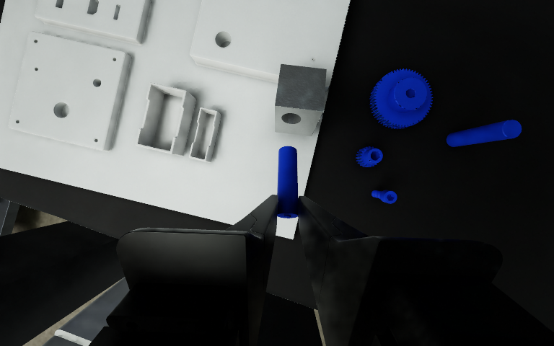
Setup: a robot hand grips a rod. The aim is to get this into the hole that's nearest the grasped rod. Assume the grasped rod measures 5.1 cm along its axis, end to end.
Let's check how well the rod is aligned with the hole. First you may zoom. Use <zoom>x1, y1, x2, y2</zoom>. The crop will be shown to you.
<zoom>220, 60, 370, 210</zoom>
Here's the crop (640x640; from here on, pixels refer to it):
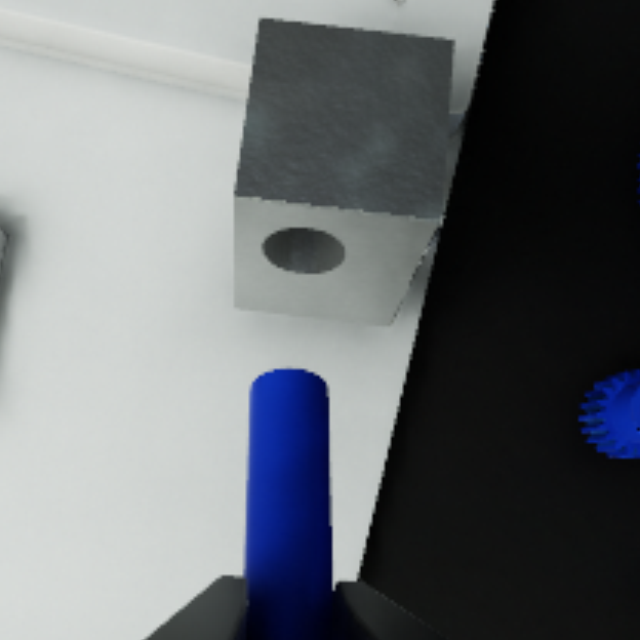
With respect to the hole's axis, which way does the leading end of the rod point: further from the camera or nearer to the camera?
further
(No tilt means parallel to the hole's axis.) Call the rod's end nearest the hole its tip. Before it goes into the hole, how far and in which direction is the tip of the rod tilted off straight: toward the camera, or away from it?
13° away from the camera
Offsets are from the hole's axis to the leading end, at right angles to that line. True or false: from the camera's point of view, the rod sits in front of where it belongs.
True
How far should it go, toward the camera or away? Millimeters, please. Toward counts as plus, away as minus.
-9.8 mm
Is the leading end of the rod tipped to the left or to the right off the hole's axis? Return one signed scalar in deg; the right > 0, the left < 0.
-5
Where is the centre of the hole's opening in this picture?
[303, 252]
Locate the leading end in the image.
[288, 388]
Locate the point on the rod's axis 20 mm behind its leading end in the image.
[288, 487]
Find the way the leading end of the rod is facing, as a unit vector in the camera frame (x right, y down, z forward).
[0.03, -0.89, 0.45]
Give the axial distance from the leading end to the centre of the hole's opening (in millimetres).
33.4
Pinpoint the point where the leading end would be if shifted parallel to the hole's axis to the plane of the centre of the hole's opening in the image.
[308, 224]
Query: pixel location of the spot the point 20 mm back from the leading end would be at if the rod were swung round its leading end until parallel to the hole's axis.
[276, 495]
